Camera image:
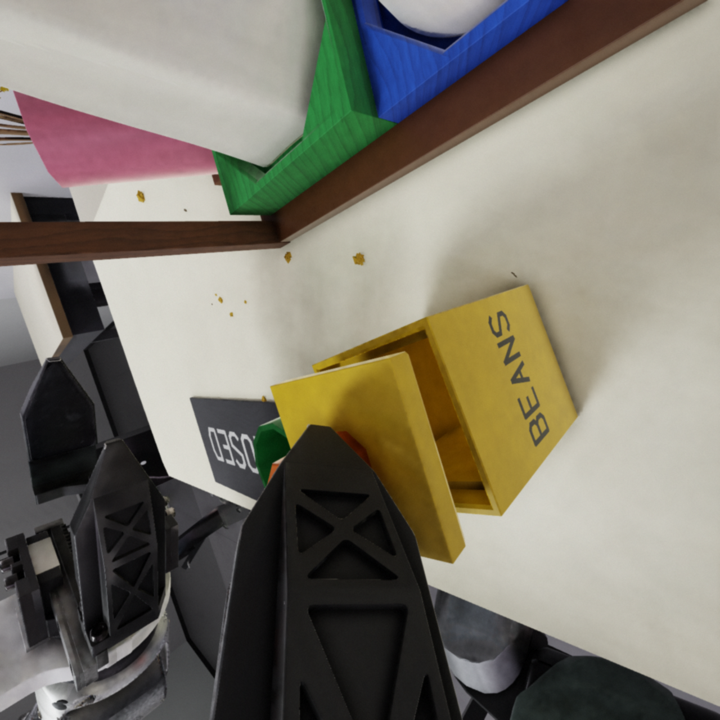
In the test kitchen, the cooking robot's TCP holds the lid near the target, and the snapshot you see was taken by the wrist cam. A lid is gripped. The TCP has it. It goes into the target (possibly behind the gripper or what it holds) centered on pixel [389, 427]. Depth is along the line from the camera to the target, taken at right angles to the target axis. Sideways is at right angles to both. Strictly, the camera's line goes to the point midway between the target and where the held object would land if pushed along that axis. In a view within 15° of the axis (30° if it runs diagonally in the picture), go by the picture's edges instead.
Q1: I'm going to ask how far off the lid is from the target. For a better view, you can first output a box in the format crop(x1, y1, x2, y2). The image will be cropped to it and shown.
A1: crop(180, 200, 600, 620)
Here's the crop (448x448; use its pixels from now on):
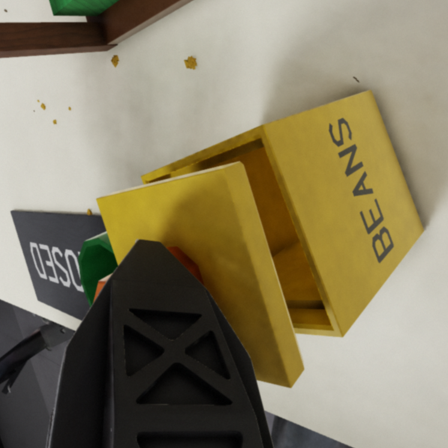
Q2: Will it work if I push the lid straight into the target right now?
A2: Not yet. Tilt the lid's rear end 3° away from the camera, pivoting on its leading end. Turn it 5° counterclockwise, as seen from its rear end. Move the lid 1.4 mm up in the image and 2.3 mm away from the camera. Then push it straight in.
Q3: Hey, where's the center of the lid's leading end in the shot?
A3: (199,264)
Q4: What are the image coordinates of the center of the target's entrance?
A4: (223,242)
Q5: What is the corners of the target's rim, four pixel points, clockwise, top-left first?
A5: (145,180), (259,135), (332,329), (198,320)
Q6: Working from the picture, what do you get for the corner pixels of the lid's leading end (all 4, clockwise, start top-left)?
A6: (119,190), (245,160), (307,363), (167,338)
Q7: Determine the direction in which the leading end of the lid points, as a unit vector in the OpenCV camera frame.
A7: [0.65, -0.25, 0.72]
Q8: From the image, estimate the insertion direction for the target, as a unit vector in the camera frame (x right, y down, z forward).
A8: [0.69, -0.26, 0.68]
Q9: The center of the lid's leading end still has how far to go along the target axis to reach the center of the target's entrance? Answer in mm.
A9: 12.9 mm
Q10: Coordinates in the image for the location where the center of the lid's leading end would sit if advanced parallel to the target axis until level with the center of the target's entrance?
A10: (231,244)
